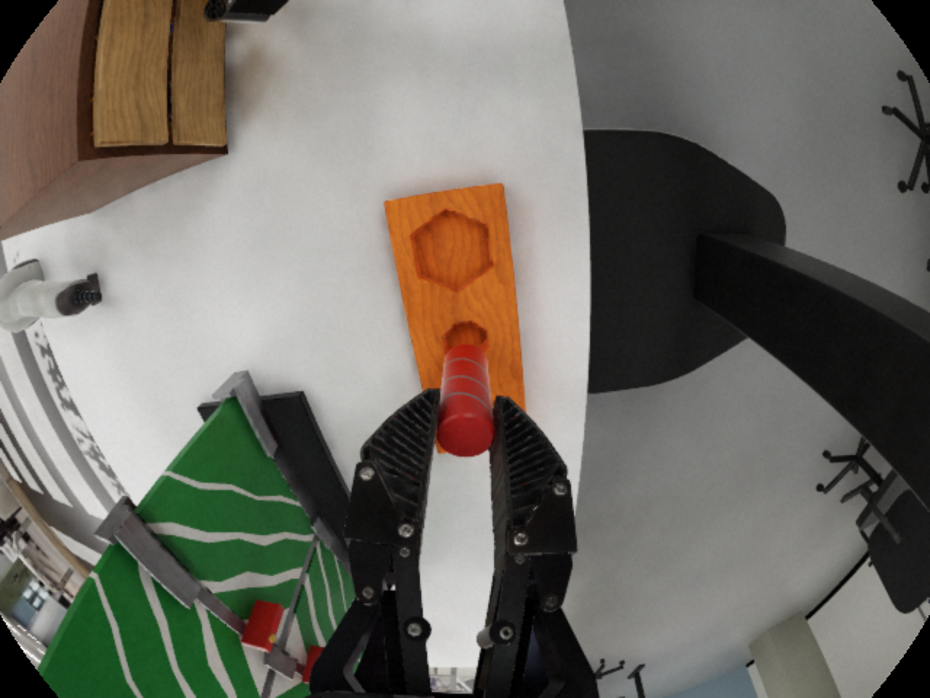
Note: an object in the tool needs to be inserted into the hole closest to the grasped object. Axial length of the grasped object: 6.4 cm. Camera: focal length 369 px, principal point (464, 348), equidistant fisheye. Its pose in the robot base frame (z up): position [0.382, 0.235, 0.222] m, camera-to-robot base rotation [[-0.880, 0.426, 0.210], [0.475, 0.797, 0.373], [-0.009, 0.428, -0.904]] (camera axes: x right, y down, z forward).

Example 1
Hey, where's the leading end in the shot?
(465, 362)
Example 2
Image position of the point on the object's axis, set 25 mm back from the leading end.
(465, 386)
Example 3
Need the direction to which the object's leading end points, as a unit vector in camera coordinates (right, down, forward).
[0.00, -0.45, 0.89]
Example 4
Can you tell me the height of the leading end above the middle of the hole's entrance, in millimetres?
20.9
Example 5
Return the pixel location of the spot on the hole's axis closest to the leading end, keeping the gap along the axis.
(465, 358)
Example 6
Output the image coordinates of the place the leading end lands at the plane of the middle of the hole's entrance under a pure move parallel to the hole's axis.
(465, 346)
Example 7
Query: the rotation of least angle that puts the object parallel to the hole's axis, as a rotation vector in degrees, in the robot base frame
[1, 0, 0]
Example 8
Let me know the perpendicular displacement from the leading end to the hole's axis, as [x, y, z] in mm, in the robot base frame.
[-1.4, -2.4, 0.0]
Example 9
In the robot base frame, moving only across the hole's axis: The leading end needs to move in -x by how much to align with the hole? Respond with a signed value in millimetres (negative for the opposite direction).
1.4
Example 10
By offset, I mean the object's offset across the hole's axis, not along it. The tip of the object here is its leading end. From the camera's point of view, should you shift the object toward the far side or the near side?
The near side
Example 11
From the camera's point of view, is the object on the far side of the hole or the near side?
The far side
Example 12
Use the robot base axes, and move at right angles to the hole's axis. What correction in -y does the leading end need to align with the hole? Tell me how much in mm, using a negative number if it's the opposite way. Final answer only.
2.4
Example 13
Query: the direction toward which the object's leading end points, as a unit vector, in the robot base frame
[-0.01, -0.03, -1.00]
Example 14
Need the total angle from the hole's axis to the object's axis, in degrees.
1.5
